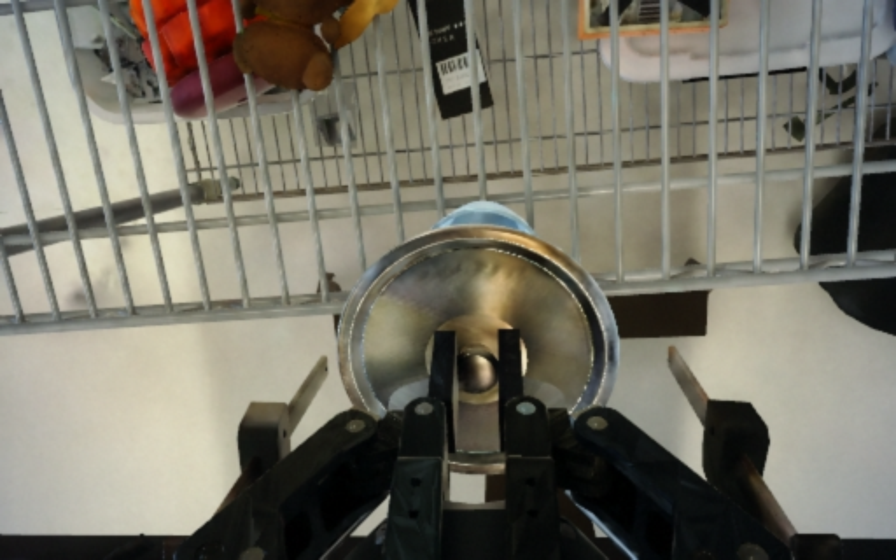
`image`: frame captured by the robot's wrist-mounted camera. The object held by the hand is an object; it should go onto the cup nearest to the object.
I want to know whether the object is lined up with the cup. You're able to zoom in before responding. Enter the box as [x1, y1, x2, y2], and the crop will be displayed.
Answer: [250, 100, 680, 530]
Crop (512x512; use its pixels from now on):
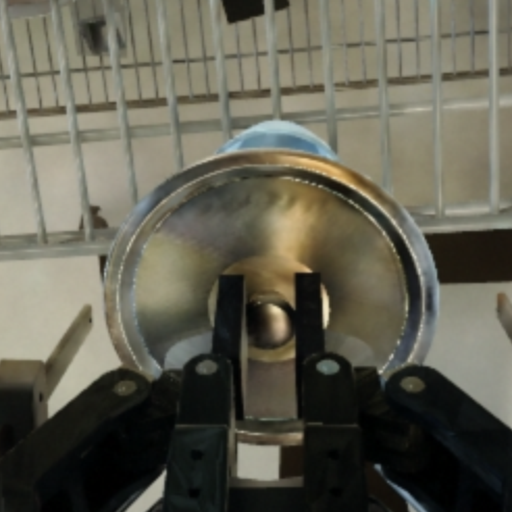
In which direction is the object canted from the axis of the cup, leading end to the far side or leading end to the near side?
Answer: near side
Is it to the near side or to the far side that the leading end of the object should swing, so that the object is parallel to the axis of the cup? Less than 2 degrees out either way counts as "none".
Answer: far side
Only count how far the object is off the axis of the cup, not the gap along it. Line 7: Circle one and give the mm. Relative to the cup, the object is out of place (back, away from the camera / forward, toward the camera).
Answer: Back, away from the camera, 27 mm
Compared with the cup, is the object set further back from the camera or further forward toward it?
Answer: Further back
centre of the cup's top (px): [274, 210]
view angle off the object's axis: 27 degrees
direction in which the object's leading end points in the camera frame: [0.06, -0.35, 0.93]
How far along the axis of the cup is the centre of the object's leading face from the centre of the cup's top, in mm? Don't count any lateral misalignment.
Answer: Hard to tell when looking along the axis: about 0 to 17 mm. A look from the side would help.
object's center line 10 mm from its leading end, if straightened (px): [267, 316]
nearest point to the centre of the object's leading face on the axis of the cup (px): [273, 217]
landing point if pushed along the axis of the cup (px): [269, 294]
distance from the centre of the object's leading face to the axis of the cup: 27 mm
